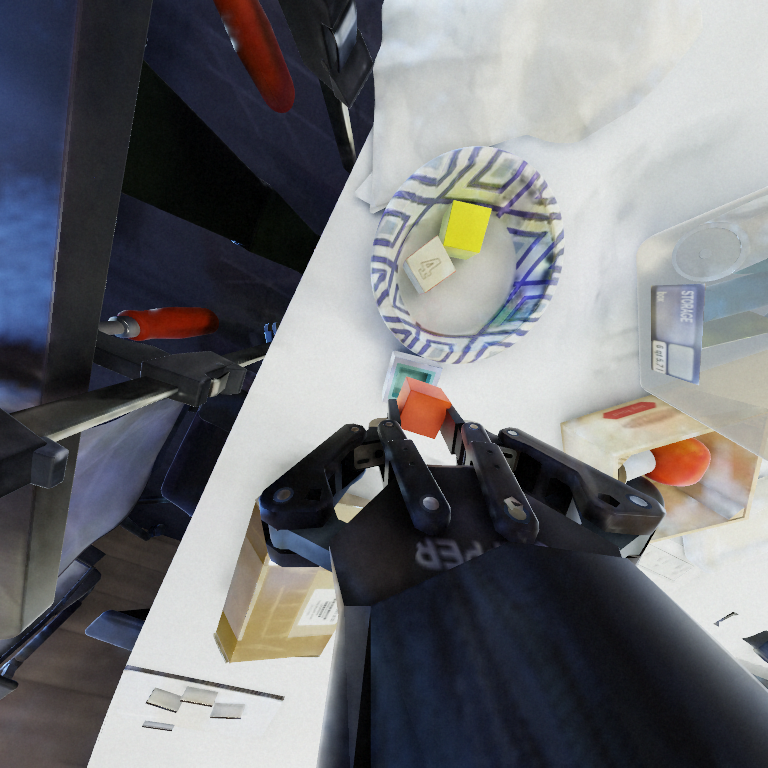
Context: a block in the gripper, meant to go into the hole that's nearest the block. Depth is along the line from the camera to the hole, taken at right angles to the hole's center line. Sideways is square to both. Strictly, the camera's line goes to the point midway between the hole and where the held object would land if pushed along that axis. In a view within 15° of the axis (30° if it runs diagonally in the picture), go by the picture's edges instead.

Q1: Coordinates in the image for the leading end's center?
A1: (416, 398)
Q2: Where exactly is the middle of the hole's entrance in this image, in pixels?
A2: (411, 385)
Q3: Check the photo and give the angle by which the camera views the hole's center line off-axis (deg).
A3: 20°
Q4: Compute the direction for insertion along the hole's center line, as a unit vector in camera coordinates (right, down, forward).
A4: [-0.01, -0.32, 0.95]
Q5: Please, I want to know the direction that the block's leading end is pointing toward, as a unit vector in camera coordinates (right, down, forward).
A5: [-0.01, -0.32, 0.95]
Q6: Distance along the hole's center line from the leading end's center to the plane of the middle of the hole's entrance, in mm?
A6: Can't tell exactly at this size: about 14 to 37 mm. A closer look would help.
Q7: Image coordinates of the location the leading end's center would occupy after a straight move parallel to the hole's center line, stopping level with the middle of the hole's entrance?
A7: (411, 385)
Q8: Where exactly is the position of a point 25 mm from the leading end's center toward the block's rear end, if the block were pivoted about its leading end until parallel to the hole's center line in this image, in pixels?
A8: (422, 411)
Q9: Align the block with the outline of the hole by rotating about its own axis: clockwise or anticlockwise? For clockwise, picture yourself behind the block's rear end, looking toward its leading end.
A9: anticlockwise
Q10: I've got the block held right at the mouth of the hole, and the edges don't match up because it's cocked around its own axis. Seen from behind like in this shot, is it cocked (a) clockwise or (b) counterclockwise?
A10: a
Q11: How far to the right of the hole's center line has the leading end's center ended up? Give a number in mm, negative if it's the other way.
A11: 1
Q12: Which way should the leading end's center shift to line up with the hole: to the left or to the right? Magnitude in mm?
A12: left, 1 mm
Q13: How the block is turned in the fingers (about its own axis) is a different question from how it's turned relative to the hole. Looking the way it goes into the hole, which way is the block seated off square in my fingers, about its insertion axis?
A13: Clockwise
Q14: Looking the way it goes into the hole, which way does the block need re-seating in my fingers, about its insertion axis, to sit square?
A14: Counterclockwise
